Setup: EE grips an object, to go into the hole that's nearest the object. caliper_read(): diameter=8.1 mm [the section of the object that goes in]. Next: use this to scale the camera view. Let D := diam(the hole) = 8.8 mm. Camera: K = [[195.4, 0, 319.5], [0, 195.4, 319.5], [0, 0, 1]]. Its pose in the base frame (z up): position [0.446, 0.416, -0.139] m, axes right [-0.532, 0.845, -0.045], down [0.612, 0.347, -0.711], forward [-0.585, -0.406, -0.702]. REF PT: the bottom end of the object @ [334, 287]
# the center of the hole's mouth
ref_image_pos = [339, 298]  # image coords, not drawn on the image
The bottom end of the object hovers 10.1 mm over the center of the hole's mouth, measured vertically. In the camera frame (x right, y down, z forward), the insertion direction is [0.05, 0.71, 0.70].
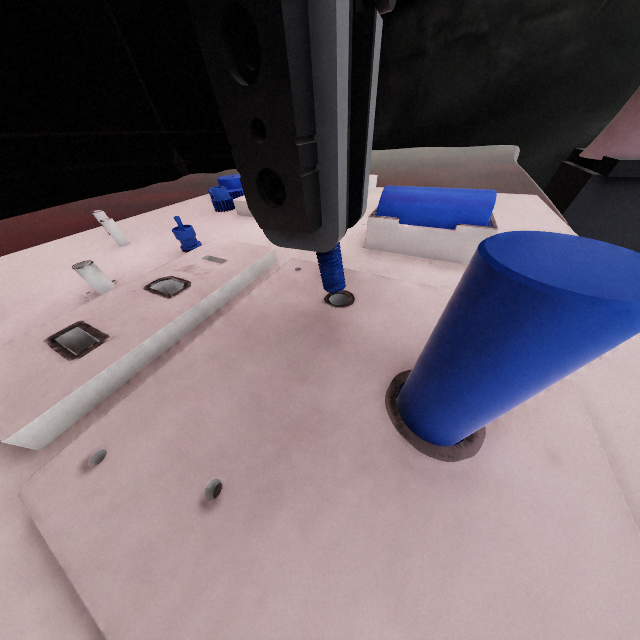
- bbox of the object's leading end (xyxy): [323, 281, 345, 293]
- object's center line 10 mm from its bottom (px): [329, 261]
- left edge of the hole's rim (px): [328, 298]
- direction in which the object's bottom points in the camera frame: [0.20, 0.75, 0.63]
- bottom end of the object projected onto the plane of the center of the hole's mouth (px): [334, 308]
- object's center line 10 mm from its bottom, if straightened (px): [334, 261]
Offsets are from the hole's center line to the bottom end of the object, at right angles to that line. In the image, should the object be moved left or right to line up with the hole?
Right
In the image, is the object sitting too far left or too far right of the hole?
Left
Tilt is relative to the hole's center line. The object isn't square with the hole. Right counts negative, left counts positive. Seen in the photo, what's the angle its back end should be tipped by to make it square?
-9°
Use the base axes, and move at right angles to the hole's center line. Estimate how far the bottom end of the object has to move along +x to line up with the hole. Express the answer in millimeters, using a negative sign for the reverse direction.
-6.3
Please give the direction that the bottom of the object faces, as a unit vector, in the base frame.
[-0.01, 0.18, -0.98]
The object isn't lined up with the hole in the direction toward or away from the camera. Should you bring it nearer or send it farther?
Farther
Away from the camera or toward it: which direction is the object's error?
Toward the camera.
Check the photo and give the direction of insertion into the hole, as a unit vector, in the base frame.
[0.00, 0.00, -1.00]
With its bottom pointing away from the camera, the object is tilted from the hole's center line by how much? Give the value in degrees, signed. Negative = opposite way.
-4
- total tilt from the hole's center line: 10 deg
